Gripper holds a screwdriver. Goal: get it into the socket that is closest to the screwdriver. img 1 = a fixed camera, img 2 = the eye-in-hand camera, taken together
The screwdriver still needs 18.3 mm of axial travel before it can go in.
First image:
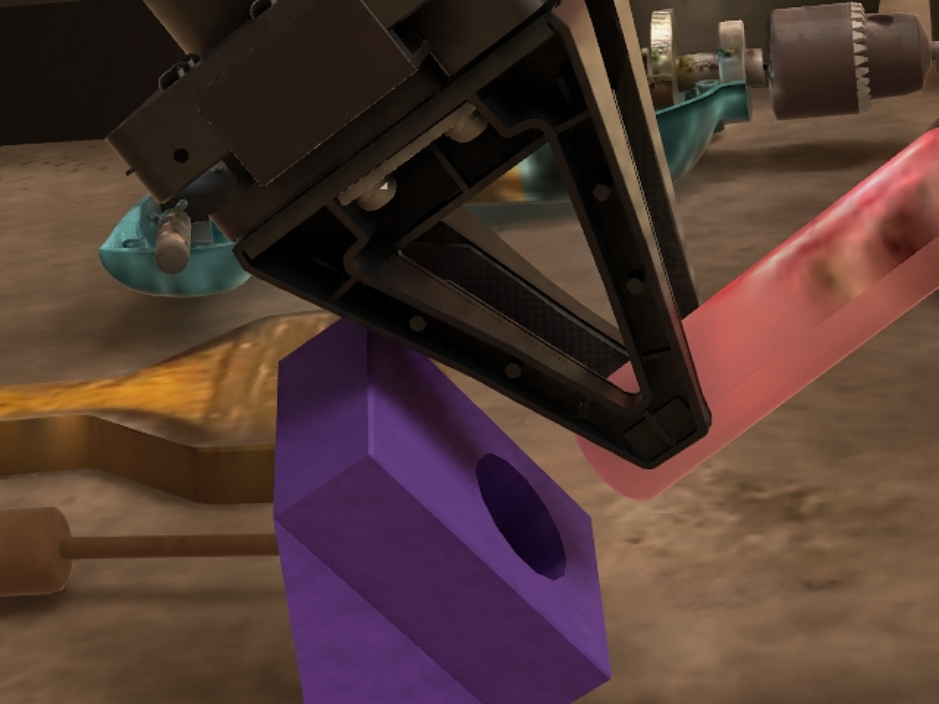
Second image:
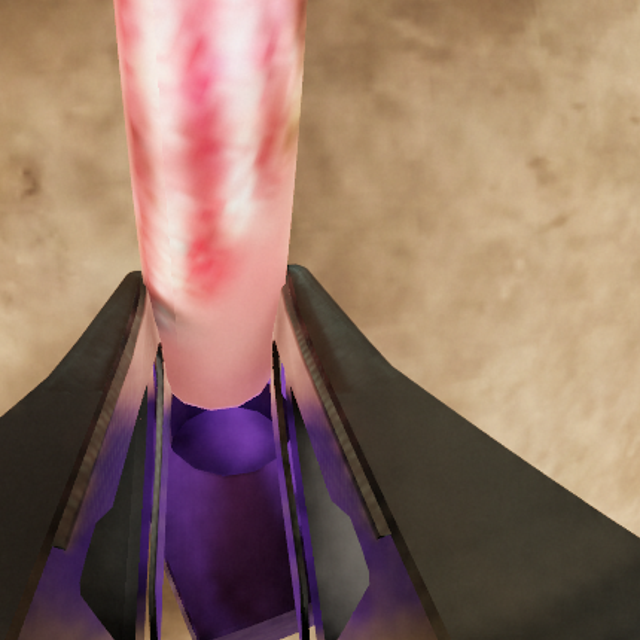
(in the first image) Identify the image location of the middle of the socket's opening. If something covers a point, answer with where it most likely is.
(521, 516)

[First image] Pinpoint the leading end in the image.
(604, 458)

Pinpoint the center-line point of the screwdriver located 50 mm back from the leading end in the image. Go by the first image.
(826, 291)

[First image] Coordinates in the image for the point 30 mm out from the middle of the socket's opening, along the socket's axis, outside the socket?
(657, 429)

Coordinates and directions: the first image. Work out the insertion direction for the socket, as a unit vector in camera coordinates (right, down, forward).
[-0.78, 0.53, 0.34]

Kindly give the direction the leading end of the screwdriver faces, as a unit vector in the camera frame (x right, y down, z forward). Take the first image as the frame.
[-0.73, 0.58, 0.36]

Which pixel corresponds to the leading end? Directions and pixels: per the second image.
(215, 366)

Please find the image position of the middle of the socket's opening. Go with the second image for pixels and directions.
(229, 421)

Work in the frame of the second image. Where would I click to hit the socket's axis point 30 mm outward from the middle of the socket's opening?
(227, 322)

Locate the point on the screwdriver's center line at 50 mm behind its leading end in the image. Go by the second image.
(213, 139)

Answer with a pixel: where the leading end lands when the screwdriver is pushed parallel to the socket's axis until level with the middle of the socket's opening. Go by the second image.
(217, 421)

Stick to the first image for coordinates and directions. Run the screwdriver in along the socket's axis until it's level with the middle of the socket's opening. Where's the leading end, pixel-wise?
(523, 510)

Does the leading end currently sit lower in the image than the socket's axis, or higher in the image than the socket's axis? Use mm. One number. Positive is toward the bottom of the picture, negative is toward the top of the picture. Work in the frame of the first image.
-0.7

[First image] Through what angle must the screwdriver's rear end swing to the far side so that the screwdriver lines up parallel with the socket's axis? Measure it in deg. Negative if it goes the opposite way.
2.0

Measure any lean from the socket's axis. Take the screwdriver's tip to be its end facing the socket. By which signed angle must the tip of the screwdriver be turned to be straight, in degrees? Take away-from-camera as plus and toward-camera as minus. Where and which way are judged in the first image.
-2.0°

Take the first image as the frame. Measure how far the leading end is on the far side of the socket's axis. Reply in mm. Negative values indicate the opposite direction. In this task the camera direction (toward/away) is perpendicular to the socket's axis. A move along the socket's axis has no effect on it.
2.2

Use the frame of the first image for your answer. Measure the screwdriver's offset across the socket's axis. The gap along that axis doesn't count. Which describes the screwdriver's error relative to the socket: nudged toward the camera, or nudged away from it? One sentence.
It's nudged away from the camera.

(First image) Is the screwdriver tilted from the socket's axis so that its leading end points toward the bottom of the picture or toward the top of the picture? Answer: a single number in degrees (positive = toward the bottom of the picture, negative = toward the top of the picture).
4.1

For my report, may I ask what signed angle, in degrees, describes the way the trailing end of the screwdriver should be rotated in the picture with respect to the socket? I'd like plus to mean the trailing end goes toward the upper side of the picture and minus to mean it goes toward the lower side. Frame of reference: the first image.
-4.1°
